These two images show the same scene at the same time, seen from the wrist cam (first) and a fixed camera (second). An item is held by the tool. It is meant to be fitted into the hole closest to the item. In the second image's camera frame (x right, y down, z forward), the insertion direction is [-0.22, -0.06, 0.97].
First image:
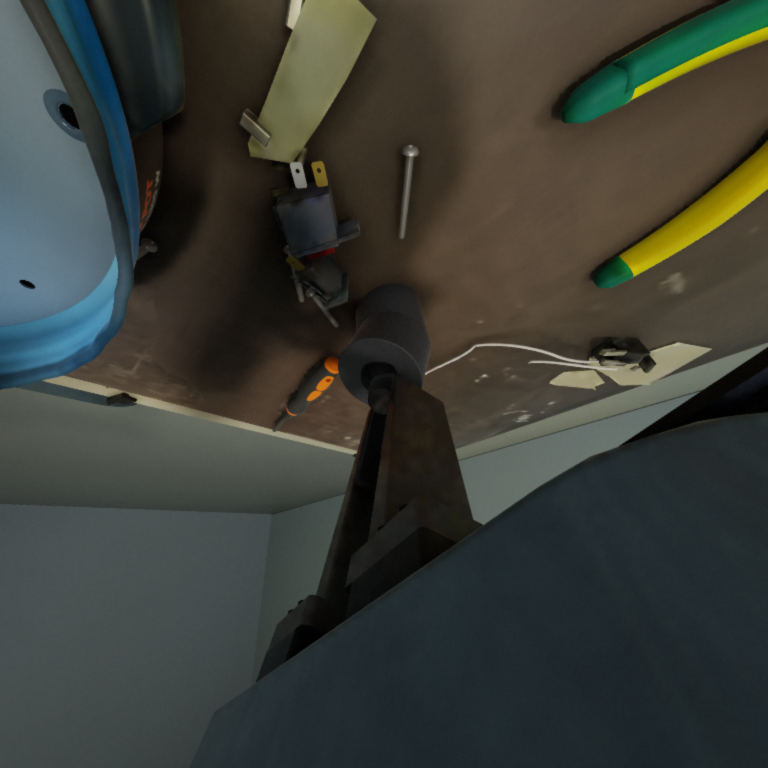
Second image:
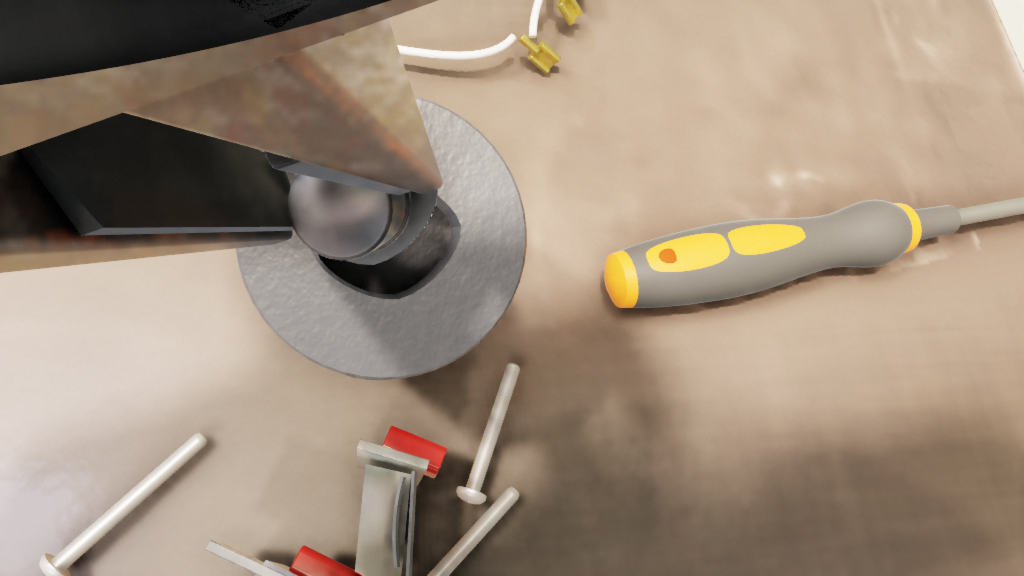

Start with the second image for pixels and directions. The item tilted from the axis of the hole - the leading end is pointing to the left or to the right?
Right
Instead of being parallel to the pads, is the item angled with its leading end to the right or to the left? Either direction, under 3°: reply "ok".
ok
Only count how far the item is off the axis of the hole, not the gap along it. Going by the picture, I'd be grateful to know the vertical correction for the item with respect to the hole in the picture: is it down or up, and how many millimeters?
Down, 5.8 mm
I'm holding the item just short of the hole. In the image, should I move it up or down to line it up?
down
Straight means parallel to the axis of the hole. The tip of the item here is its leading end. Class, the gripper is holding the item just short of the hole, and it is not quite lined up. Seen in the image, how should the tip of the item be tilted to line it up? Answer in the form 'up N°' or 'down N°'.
down 8°
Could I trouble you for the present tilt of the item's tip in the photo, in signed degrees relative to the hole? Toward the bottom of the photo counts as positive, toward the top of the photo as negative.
-8°
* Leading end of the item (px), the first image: [386, 390]
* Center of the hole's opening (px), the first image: [378, 377]
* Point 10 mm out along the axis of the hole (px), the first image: [373, 388]
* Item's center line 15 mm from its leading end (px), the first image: [382, 402]
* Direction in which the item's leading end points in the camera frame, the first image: [0.16, -0.40, 0.90]
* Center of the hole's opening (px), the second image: [387, 237]
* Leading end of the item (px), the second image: [363, 201]
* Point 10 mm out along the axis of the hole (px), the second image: [390, 236]
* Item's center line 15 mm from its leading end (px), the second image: [336, 208]
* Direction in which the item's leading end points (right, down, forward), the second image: [0.04, -0.19, 0.98]
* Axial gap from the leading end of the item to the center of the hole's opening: 8.0 mm
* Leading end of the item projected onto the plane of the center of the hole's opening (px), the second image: [362, 204]
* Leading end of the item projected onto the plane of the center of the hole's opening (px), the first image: [390, 381]
